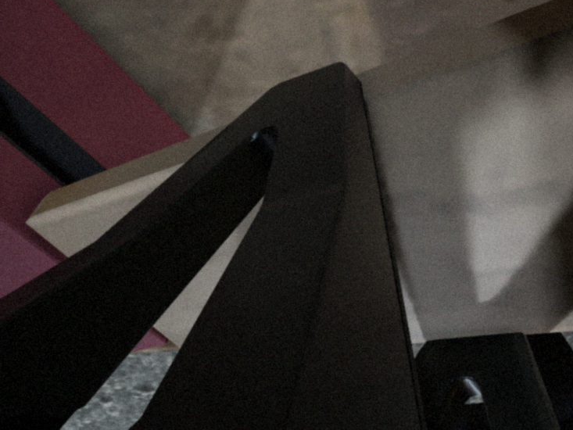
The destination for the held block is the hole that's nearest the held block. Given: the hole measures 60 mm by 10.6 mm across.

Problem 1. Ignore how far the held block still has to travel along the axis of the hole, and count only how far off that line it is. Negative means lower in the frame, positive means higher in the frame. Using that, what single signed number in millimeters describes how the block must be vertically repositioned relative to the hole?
+28.6 mm
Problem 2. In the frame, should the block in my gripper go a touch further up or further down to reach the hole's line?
up
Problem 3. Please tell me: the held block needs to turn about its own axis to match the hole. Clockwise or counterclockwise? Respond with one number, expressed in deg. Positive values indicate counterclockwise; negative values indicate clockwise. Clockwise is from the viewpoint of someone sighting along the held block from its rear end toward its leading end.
-0.4
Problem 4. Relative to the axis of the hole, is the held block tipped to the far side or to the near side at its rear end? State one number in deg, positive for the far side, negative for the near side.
0.5
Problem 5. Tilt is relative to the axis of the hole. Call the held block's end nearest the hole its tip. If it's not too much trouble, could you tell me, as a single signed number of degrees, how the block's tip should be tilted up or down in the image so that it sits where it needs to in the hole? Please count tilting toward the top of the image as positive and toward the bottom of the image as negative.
-5.3°
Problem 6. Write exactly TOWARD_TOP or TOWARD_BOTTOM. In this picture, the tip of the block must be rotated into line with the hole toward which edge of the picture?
TOWARD_BOTTOM
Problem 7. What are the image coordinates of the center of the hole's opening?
[81, 174]
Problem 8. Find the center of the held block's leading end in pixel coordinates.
[123, 286]
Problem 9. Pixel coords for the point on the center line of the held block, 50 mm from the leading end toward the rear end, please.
[293, 252]
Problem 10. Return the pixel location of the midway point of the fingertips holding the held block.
[414, 217]
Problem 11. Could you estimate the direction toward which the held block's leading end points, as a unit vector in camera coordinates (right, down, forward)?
[-0.80, 0.20, 0.56]
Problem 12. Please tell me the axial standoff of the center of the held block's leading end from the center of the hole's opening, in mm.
7.2 mm
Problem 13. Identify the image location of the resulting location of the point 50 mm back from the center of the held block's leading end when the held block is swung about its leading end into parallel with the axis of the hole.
[283, 230]
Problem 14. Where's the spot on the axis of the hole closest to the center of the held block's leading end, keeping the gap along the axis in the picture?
[98, 165]
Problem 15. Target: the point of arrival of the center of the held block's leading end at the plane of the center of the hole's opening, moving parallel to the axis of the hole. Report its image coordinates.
[106, 292]
